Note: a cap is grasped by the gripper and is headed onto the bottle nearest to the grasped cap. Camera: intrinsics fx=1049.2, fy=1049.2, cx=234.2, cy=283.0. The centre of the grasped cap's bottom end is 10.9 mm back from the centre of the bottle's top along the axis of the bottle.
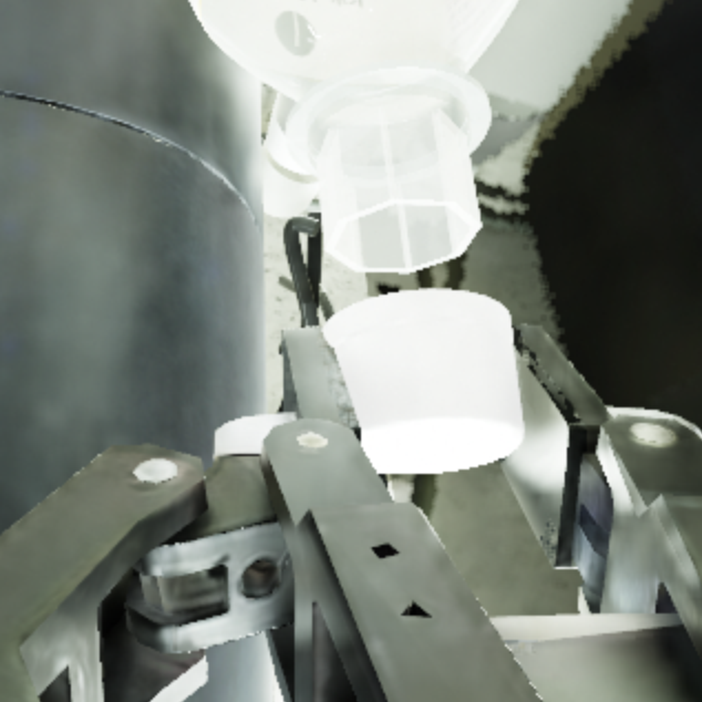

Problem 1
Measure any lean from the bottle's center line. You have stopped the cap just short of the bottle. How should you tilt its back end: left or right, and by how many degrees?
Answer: Right, 2°

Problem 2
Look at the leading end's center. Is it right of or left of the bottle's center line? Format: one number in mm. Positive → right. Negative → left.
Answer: +0.1

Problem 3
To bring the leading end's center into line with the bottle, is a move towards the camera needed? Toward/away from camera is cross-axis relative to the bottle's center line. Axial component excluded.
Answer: Yes

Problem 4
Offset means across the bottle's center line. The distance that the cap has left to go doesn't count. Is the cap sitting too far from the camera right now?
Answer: Yes
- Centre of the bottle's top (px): (402, 238)
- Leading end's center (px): (414, 328)
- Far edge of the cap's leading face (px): (419, 360)
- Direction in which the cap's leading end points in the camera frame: [-0.02, -0.90, 0.43]
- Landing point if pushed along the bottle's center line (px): (406, 266)
